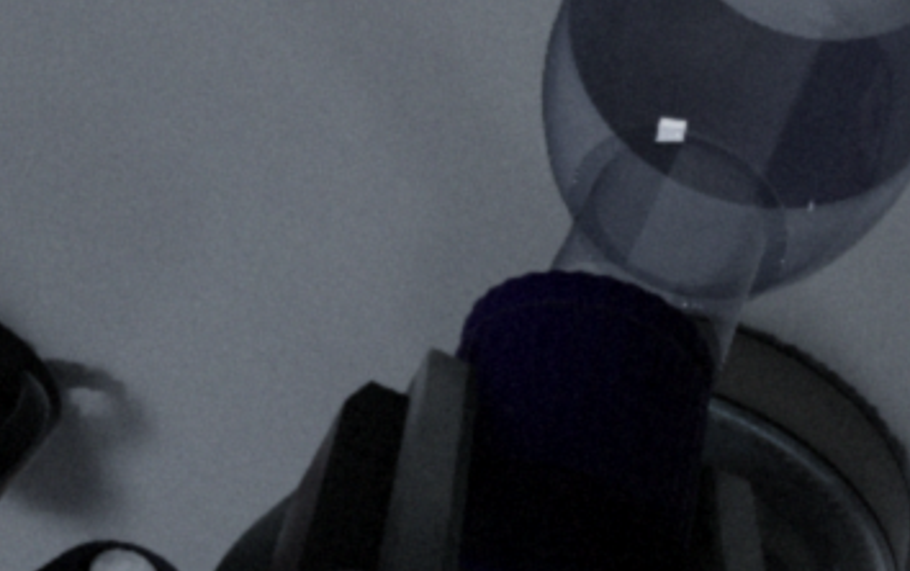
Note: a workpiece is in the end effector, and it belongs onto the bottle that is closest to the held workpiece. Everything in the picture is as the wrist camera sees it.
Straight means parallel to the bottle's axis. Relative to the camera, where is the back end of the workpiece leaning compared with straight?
Away from the camera
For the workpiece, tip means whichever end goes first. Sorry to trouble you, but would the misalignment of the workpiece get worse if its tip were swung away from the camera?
No
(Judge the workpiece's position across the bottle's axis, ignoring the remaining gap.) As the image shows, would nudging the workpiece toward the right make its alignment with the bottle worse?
No
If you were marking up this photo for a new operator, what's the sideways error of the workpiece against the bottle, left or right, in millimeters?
Left, 3.4 mm
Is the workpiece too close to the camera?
Yes.
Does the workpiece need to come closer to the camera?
No.
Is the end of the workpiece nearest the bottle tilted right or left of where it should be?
left
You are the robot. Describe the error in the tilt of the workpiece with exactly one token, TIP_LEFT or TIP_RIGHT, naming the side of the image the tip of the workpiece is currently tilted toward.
TIP_LEFT
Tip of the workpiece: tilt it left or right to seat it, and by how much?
Right by 10°
